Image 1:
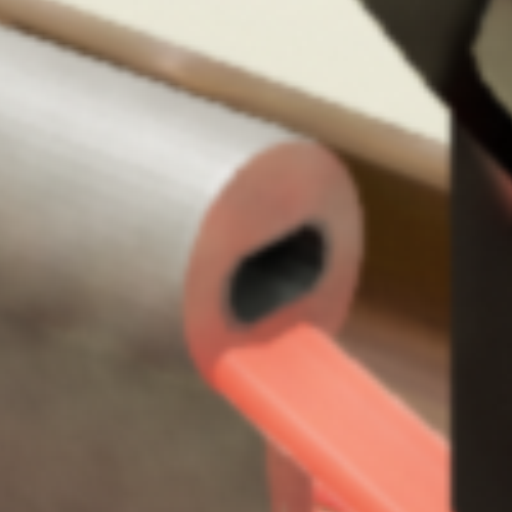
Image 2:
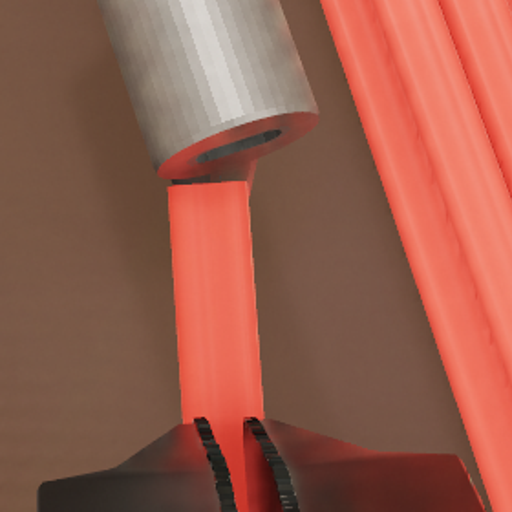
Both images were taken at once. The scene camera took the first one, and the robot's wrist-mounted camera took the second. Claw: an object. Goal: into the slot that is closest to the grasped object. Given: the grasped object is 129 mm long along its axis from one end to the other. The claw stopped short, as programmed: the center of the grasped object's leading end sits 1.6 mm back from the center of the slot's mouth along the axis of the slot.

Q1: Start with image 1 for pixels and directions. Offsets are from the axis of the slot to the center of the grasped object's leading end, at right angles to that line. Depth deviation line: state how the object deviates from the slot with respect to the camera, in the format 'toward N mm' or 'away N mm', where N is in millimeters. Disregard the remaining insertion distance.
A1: toward 0.7 mm
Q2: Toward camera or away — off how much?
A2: 0.7 mm toward the camera.
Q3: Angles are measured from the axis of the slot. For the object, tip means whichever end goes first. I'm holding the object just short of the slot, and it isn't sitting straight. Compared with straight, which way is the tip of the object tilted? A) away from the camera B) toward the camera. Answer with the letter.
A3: A
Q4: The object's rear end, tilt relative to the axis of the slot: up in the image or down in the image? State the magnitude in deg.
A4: down, 16 deg
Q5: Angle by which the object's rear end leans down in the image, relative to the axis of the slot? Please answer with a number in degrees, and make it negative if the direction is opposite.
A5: 16
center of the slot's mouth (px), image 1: (278, 274)
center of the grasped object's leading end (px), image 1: (267, 357)
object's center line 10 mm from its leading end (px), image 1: (387, 466)
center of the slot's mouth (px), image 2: (238, 146)
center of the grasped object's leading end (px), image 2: (207, 184)
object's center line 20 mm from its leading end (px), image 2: (224, 432)
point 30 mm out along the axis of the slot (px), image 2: (362, 501)
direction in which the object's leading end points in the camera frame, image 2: [-0.07, -0.97, 0.22]
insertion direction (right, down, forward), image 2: [-0.32, -0.88, 0.34]
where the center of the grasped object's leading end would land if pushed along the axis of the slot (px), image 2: (201, 166)
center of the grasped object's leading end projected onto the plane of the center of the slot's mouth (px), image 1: (243, 347)
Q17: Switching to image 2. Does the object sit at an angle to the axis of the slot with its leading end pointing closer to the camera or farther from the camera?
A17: closer
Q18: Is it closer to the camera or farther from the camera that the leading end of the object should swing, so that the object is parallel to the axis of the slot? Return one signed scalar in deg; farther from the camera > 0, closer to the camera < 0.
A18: 7
